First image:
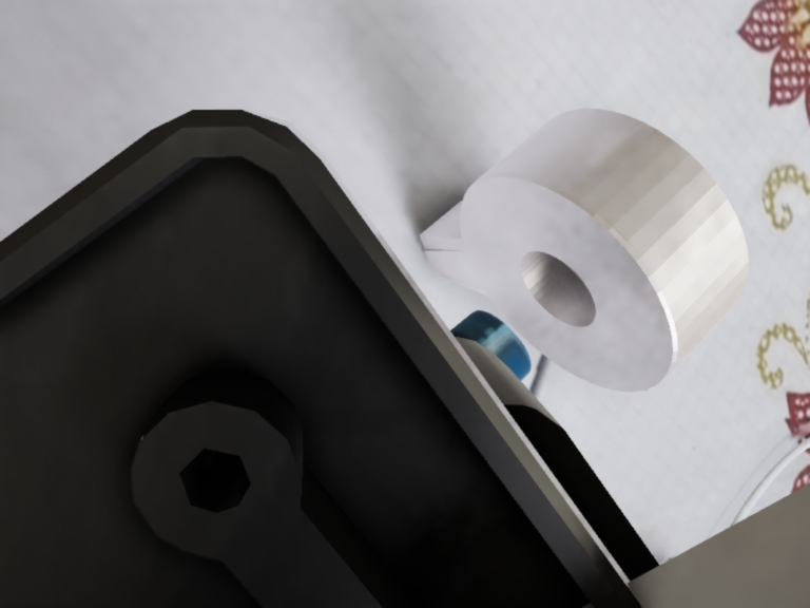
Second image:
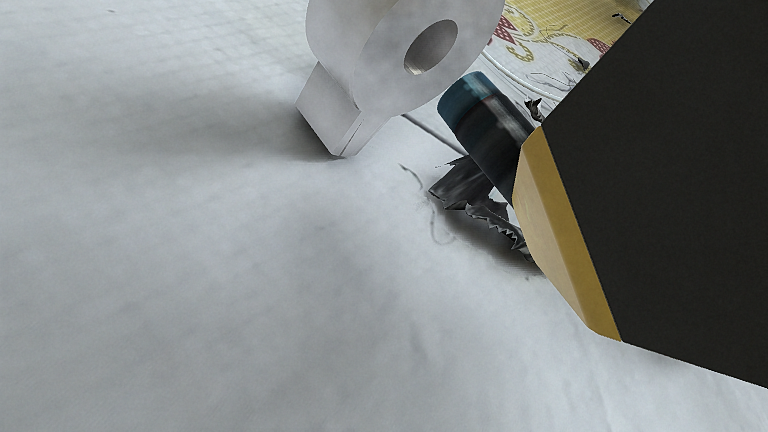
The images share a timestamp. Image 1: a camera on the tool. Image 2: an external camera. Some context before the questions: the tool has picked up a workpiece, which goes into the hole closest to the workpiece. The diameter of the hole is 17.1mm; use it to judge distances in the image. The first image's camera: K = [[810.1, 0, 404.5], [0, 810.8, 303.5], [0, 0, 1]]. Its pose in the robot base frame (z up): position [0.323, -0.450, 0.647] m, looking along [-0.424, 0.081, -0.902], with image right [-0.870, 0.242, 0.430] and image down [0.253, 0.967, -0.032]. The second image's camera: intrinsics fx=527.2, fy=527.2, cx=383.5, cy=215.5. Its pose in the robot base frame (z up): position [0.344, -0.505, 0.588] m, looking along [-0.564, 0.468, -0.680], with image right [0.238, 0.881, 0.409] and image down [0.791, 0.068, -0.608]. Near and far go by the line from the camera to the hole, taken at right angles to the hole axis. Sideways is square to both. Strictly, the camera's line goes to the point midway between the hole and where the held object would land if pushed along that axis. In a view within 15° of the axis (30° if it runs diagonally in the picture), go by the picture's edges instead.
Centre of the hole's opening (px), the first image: [557, 289]
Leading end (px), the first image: [501, 342]
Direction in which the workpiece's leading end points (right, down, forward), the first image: [0.72, -0.61, 0.33]
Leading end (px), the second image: [460, 93]
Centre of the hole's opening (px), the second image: [430, 48]
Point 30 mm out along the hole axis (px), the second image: [505, 130]
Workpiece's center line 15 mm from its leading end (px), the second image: [496, 136]
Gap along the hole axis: 14 mm
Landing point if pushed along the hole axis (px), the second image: [428, 57]
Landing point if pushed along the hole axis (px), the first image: [550, 295]
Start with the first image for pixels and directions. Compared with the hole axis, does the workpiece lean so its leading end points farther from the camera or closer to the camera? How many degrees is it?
2° closer
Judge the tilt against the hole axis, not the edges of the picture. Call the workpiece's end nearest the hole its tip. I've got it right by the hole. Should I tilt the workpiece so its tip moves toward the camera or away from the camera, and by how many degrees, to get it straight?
Tip away from the camera, 2°
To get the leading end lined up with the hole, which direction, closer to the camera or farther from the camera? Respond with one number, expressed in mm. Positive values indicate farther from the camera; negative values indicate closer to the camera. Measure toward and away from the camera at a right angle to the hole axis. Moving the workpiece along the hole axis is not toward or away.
-3
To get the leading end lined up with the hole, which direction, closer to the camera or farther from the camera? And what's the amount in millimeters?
3 mm closer
